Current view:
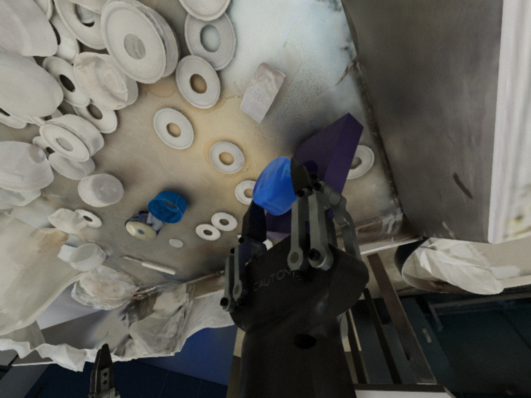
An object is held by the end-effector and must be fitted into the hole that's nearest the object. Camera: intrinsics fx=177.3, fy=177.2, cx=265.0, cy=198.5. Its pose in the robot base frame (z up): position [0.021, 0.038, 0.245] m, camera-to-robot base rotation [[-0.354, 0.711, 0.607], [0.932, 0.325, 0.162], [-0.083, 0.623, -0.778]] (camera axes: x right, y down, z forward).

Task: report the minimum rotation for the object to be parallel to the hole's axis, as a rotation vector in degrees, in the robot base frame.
[6, -2, 4]

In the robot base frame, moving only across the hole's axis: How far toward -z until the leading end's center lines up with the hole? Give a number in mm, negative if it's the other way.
6

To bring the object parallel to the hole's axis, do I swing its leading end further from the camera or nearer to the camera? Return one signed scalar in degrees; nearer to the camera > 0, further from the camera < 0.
8

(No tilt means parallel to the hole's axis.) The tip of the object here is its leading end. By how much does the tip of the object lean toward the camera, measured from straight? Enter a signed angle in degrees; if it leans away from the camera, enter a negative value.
-8°

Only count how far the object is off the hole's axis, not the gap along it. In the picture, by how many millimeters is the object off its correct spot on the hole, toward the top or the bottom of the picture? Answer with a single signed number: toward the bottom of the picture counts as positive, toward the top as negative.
+12 mm

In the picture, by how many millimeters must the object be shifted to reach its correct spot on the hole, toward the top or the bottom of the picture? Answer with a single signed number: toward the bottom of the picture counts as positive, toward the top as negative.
-12 mm

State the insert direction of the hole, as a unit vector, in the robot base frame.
[0.26, 0.97, 0.00]

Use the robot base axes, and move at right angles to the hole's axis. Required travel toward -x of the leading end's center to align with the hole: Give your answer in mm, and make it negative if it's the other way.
10

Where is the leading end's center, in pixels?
(285, 190)

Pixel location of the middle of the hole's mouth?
(296, 184)

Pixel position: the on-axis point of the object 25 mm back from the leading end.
(267, 178)

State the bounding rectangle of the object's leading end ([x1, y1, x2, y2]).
[268, 167, 307, 215]

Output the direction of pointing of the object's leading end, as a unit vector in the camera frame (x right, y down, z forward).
[0.77, 0.47, 0.44]

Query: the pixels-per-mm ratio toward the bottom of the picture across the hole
1.0

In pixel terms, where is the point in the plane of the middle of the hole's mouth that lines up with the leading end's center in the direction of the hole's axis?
(289, 193)

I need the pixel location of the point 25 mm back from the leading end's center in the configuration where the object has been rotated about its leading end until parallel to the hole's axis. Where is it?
(266, 178)
